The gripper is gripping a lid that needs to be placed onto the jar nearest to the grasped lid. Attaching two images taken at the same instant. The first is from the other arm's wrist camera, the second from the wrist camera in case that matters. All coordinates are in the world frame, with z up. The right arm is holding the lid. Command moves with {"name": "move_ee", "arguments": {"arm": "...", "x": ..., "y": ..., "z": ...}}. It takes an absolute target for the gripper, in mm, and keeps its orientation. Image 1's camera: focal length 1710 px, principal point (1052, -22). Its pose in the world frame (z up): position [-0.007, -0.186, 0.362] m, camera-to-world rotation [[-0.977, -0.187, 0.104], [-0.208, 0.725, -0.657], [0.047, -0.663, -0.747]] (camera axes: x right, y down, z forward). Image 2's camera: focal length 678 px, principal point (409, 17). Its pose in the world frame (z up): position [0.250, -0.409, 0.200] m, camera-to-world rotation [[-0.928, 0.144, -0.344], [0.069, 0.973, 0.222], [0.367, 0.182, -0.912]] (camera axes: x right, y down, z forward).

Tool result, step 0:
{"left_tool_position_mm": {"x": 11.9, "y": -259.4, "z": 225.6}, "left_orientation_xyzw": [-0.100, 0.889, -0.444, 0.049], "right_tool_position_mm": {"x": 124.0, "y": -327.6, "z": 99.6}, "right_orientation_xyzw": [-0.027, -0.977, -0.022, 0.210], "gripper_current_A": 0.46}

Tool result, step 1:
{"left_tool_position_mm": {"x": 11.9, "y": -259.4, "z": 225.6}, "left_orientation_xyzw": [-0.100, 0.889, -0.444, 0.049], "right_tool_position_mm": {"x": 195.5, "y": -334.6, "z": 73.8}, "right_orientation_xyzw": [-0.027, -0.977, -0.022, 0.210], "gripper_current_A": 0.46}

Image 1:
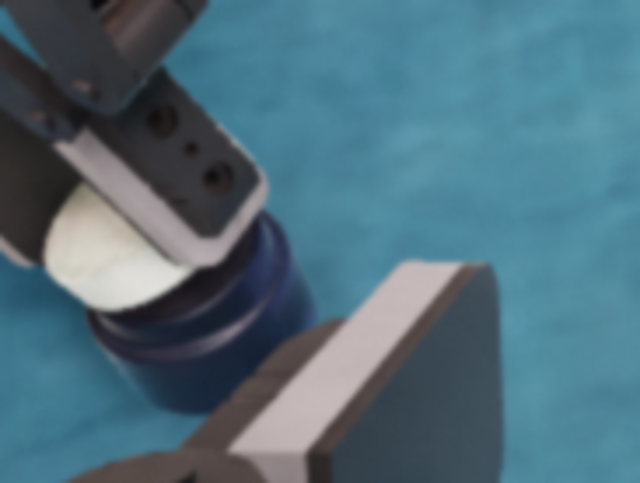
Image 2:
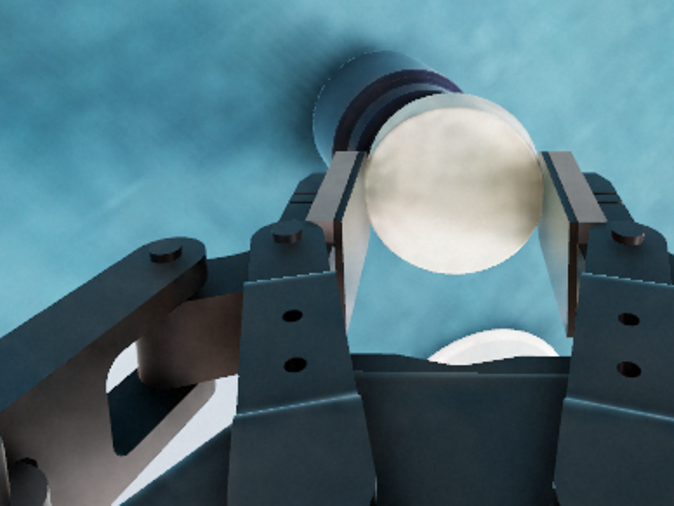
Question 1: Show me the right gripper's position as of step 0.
{"x": 124.0, "y": -327.6, "z": 99.6}

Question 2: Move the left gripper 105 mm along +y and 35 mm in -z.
{"name": "move_ee", "arguments": {"arm": "left", "x": 11.9, "y": -154.4, "z": 190.6}}
